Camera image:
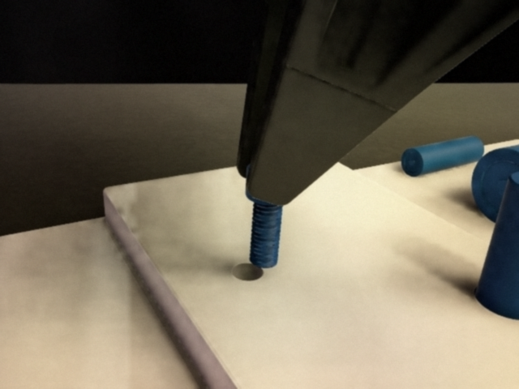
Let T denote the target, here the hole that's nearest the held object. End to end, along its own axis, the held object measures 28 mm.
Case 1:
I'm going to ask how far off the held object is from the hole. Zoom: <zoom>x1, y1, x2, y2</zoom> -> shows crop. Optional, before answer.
<zoom>200, 160, 330, 290</zoom>
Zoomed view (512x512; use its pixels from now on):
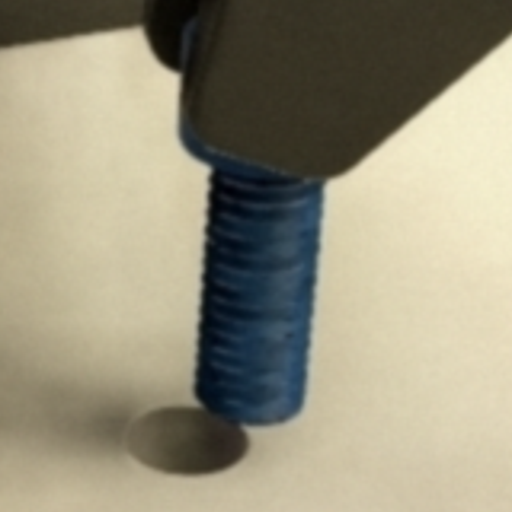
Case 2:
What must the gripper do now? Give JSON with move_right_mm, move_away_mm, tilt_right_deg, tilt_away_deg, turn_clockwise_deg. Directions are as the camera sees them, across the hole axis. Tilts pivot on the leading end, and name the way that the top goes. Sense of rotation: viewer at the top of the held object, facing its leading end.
{"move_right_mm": -4.4, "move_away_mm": 1.3, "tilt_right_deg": -1, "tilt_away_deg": -1, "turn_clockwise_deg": 0}
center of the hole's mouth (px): x=186, y=438
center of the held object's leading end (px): x=248, y=398
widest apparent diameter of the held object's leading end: 112 px
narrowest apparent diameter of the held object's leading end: 58 px
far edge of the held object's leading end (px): x=249, y=370
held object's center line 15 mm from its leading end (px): x=264, y=213
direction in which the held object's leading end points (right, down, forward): [-0.07, 0.91, 0.40]
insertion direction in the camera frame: [-0.05, 0.91, 0.42]
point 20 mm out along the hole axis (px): x=198, y=197
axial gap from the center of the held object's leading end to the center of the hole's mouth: 5 mm
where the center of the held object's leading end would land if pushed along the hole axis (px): x=245, y=451
